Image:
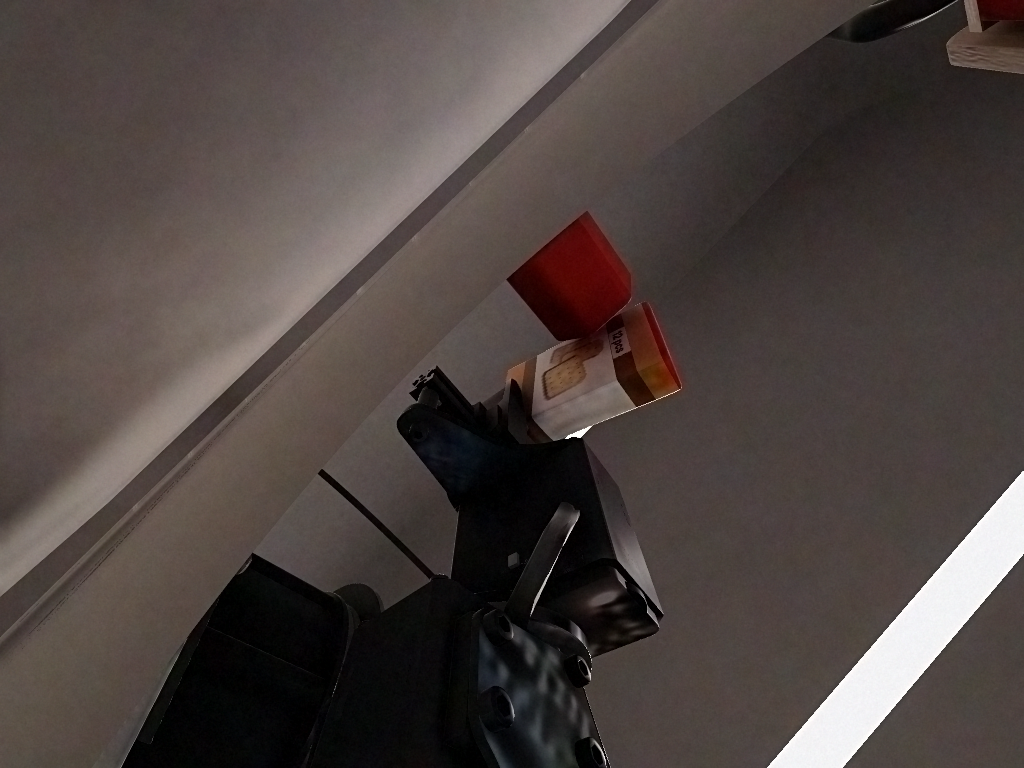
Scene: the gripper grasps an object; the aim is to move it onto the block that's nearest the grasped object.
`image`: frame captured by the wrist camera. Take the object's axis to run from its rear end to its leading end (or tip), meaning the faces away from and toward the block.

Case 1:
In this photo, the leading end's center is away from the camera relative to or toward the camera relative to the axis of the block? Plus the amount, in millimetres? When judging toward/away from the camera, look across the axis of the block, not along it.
Toward, 18.2 mm
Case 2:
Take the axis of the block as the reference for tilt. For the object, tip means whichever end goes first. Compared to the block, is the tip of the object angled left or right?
Right.
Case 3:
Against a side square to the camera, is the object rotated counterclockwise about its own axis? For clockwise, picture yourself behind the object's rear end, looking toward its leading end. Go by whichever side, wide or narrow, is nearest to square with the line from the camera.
Yes
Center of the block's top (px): (594, 309)
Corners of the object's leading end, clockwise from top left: (506, 369), (647, 297), (668, 356), (490, 434)
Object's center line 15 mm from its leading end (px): (588, 389)
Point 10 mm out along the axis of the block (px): (606, 325)
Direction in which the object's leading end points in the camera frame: [-0.56, -0.71, -0.42]
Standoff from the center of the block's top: 5.2 mm
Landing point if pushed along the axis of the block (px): (563, 355)
